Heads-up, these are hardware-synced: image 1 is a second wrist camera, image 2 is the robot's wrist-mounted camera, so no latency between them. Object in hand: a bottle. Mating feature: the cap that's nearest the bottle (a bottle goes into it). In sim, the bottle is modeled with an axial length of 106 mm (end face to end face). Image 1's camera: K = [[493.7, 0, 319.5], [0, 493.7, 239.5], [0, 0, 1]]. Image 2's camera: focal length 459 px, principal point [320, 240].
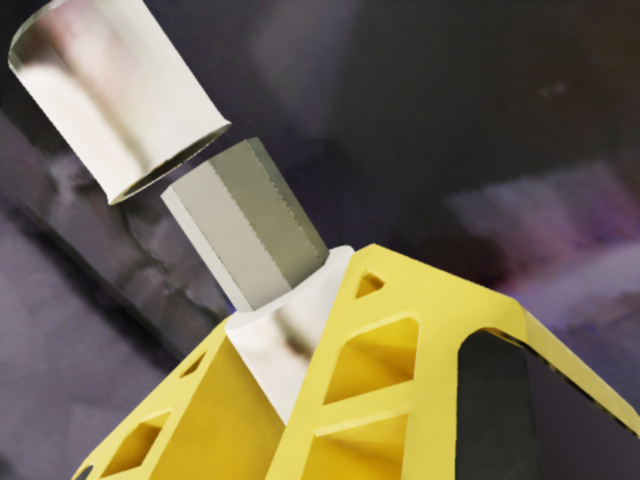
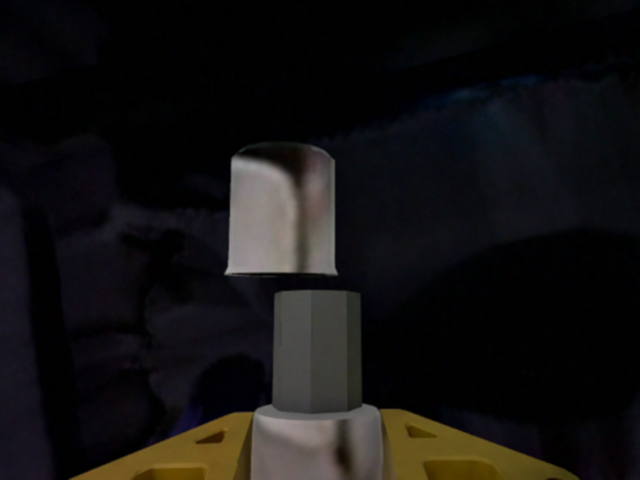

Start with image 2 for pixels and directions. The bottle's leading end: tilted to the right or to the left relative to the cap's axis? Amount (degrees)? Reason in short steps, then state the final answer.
Leading end at [317, 293]
30 mm back along its center line: [317, 451]
If it were straight, that would be at [316, 447]
The difference has a component of 1.1 px to the right
At about 5.2 px/mm, that's 1.1 / 5.2 = 0.2 mm
Its tail end leans asin(0.2 / 30) = 0° that way
So: 0°

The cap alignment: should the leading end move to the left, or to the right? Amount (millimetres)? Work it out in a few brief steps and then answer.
Leading end at [317, 293], cap at [282, 274]
Gap along the axis ≈ 3.7 mm
Pushed straight in, it lands at [317, 274]
Its miss has a component of 34.9 px to the right
Scale that way ≈ 4.87 px/mm
Offset = 34.9 / 4.87 = 7.2 mm
So: 7.2 mm left

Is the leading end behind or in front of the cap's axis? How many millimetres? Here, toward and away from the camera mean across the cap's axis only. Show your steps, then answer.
Image 2: leading end at [317, 293], cap at [282, 274]
Image 1: leading end at [209, 165], cap at [172, 163]
Let g be the gap along the axis, d the offset away from image 2's camera, and s the offset to the right in image 2
s ≈ 7.2 mm
In image 2 it looks 3.6 mm out along the axis: 1.0 g + 0.04 d = 3.6
In image 1 it looks 4.4 mm across the axis (right is positive): 0.61 d + 0.79 s = 4.4
Solving: g = 3.7 mm, d = -2.1 mm
So: 2.1 mm in front

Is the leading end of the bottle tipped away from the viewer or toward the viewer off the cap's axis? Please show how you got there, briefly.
Leading end at [317, 293]
30 mm back along its center line: [317, 451]
If it were straight, that would be at [316, 447]
The difference has a component of 4.6 px toward the viewer
At about 1.77 px/mm, that's 4.6 / 1.77 = 2.6 mm
Its tail end leans asin(2.6 / 30) = 5° that way, so its leading end points away from the viewer
So: away

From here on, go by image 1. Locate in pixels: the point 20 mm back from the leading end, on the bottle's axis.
[279, 273]

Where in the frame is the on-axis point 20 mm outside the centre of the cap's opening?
[244, 261]

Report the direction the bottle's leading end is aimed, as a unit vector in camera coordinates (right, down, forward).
[-0.53, -0.84, -0.13]

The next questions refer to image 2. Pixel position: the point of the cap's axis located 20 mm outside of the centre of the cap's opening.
[280, 373]

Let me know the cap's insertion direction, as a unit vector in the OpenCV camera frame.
[0.00, -0.99, 0.12]

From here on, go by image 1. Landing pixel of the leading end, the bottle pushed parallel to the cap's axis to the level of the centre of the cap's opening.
[194, 145]

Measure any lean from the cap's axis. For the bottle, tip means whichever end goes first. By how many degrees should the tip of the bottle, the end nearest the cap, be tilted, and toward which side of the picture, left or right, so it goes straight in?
3° to the left

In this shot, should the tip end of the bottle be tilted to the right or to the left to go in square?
It should be tilted to the left.
